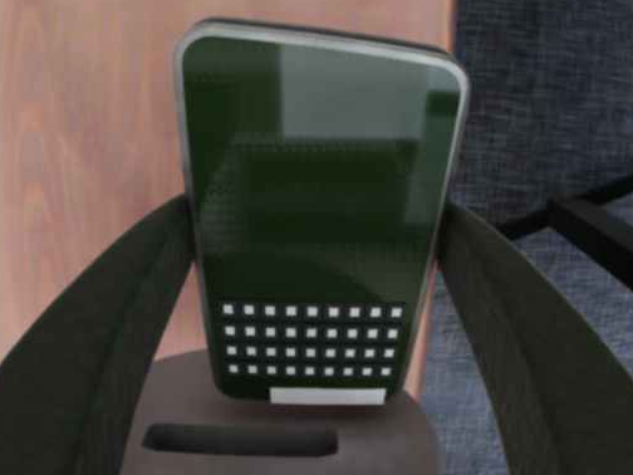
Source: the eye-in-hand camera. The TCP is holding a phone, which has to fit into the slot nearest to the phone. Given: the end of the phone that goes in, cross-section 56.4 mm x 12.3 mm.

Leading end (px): (310,391)
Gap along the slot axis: 9.3 mm
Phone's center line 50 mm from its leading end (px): (312,255)
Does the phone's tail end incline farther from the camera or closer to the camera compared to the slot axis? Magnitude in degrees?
Closer, 14.8 degrees
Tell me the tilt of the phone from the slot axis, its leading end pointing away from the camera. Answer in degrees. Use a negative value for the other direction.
14.8
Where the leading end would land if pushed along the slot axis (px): (311,416)
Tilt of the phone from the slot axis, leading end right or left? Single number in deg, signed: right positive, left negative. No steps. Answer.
0.2
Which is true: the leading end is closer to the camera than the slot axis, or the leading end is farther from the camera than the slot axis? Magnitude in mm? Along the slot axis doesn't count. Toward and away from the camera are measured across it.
Farther, 10.3 mm
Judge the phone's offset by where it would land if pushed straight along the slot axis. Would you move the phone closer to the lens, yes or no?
Yes
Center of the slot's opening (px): (238,440)
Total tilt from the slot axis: 14.8 degrees
